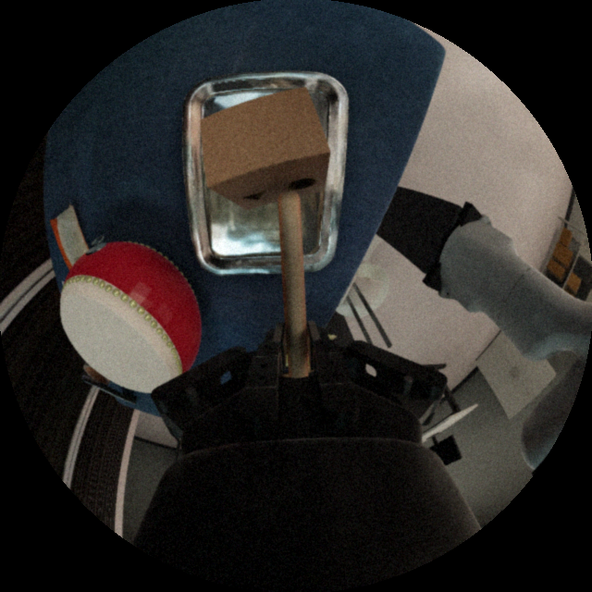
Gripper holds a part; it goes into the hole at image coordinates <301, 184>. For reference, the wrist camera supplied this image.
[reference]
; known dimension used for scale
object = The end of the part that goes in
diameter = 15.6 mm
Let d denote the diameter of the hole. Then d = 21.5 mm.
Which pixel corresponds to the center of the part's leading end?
(288, 192)
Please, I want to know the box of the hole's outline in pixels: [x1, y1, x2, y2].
[287, 178, 315, 189]
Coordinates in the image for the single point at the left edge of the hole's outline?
(287, 187)
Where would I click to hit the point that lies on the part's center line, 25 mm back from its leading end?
(290, 225)
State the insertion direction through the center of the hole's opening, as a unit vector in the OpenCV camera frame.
[-0.22, -0.96, -0.18]
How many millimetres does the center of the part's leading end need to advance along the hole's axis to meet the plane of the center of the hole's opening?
7.0 mm
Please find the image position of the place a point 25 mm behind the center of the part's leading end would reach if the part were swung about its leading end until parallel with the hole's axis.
(296, 224)
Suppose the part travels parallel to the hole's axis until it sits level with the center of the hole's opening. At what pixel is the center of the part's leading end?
(286, 183)
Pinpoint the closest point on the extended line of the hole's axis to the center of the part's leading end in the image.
(303, 192)
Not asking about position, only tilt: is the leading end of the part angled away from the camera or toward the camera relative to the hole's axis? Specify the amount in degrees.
2° away
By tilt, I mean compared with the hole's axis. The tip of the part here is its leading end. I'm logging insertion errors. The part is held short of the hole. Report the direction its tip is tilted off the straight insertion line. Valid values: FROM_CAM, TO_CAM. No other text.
FROM_CAM
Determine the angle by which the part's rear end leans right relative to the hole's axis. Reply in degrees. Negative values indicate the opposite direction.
-9
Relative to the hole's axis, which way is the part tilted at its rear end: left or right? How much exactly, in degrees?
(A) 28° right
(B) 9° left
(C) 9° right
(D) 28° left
B
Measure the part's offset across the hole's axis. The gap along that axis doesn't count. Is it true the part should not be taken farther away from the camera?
No
